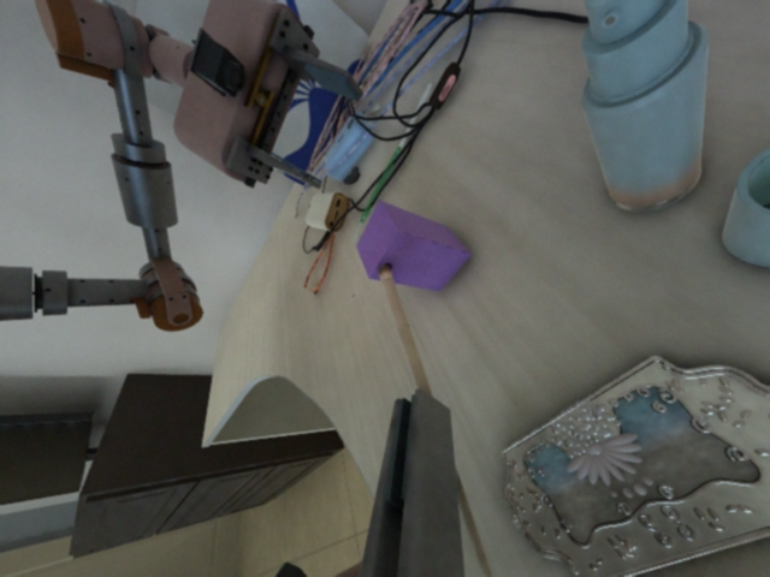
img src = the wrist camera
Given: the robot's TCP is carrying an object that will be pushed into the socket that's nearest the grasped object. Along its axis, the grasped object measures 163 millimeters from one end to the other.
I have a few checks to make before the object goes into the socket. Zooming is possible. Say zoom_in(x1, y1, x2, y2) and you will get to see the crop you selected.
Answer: zoom_in(310, 220, 440, 350)
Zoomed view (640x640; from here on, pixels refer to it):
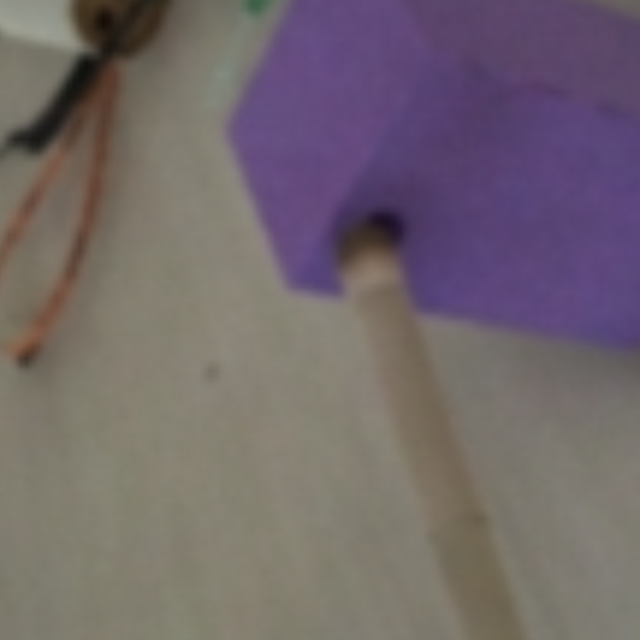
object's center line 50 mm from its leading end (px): [456, 525]

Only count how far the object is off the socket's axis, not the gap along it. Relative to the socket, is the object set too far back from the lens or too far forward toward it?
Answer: Too far forward toward the lens, 4.1 mm.
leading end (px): [356, 232]
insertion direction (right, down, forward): [-0.31, -0.70, 0.64]

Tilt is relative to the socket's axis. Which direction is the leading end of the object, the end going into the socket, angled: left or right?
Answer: right

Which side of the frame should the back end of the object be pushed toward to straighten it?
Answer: Right
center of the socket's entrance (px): [375, 238]

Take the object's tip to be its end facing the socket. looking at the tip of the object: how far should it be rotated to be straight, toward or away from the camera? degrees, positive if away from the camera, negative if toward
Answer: +8°

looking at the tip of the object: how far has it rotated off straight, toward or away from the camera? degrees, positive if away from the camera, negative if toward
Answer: -8°
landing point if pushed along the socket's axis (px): [354, 228]
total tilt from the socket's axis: 9°
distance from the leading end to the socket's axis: 4.6 mm
